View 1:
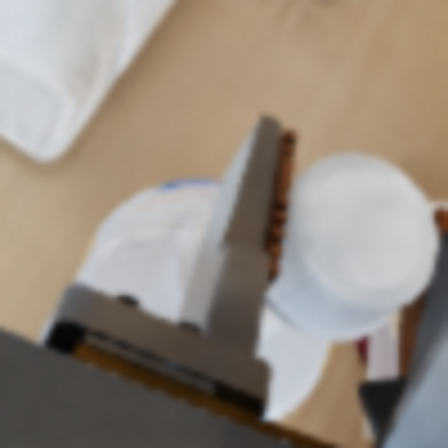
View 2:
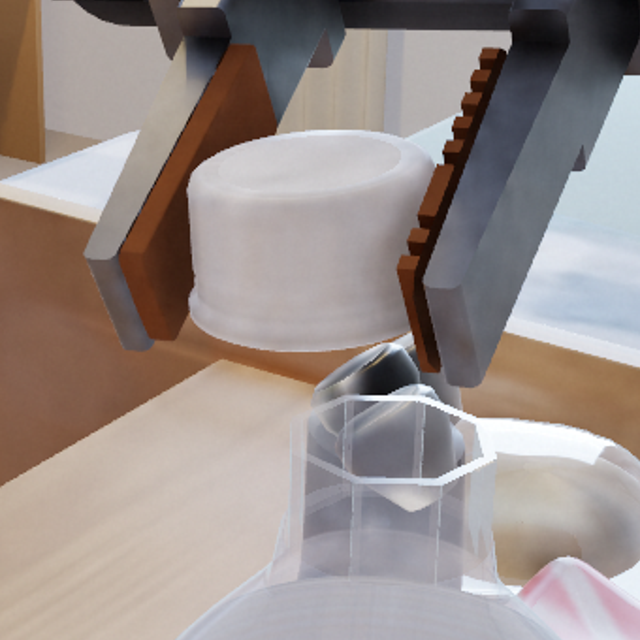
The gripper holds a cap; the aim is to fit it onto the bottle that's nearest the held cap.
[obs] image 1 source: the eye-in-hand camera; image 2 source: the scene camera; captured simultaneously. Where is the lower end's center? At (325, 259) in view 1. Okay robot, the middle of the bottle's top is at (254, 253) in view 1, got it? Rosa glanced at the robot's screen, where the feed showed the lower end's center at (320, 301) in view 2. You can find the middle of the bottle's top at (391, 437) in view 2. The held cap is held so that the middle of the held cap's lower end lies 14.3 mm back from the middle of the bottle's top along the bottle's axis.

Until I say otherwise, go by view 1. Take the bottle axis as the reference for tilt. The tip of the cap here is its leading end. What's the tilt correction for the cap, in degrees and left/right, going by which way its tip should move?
6.0° right
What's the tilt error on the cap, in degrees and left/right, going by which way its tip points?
6.0° left
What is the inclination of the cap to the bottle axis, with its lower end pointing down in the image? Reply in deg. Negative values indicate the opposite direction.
+0.9
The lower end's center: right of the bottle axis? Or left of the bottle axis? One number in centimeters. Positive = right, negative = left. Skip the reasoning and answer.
+0.9
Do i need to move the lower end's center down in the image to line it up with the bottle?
no
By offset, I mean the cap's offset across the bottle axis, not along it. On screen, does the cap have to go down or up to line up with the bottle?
Up
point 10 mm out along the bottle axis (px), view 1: (269, 235)
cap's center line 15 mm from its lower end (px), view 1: (364, 231)
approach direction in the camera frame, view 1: [-0.31, 0.29, 0.91]
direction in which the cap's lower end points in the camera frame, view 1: [-0.41, 0.29, 0.86]
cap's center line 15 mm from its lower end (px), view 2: (310, 178)
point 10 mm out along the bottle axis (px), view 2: (395, 357)
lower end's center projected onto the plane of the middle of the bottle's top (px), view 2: (317, 413)
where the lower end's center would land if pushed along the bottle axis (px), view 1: (299, 282)
